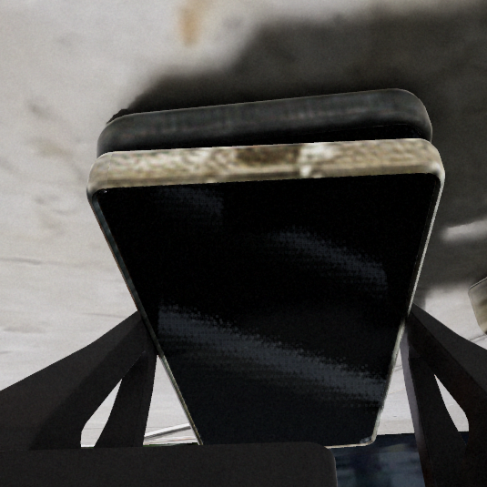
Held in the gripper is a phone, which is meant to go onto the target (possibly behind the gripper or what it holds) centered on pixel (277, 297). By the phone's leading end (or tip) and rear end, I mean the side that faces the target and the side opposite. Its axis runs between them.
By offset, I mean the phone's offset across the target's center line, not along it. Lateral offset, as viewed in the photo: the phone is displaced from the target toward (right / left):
Left
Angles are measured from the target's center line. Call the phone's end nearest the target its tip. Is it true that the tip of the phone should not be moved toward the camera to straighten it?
No
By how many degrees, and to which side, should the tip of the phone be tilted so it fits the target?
5° to the left
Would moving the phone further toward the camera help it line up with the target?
No
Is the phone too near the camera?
Yes
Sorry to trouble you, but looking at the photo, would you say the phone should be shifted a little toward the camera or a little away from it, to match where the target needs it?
away
